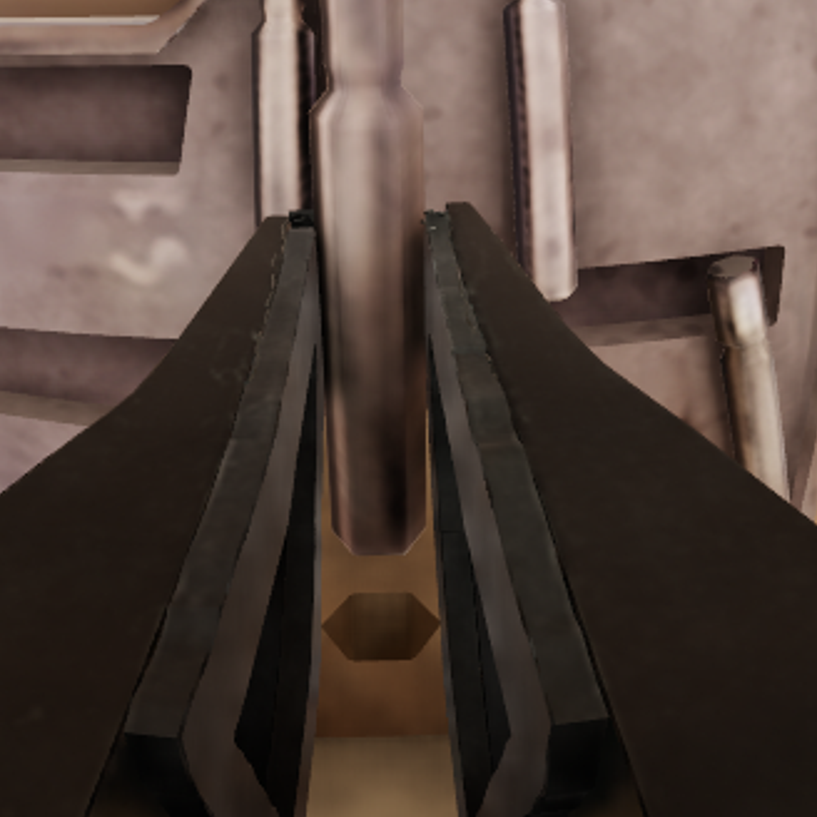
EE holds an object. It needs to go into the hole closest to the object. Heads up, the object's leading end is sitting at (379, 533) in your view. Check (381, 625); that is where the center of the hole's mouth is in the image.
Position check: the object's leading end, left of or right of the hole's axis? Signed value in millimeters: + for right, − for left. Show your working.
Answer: Leading end at (379, 533), hole at (381, 625)
Gap along the axis ≈ 16.3 mm
Pushed straight in, it lands at (381, 626)
Its miss has a component of 0.6 px right
Scale that way ≈ 7.91 px/mm
Offset = 0.6 / 7.91 = 0.1 mm
=> 0.1
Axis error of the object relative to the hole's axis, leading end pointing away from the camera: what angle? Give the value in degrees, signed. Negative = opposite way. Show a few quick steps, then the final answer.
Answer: Leading end at (379, 533)
50 mm back along its center line: (367, 150)
If it were straight, that would be at (367, 139)
The difference has a component of 9.1 px toward the camera
At about 2.37 px/mm, that's 9.1 / 2.37 = 3.8 mm
Its tail end leans asin(3.8 / 50) = 4° that way, so its leading end points away from the camera
=> 4
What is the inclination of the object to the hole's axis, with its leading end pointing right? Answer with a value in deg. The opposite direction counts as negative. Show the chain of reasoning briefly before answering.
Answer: Leading end at (379, 533)
50 mm back along its center line: (367, 150)
If it were straight, that would be at (367, 139)
The difference has a component of 0.6 px left
At about 9.93 px/mm, that's 0.6 / 9.93 = 0.1 mm
Its tail end leans asin(0.1 / 50) = 0° that way
=> 0
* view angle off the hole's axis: 47 deg
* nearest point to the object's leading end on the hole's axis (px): (378, 532)
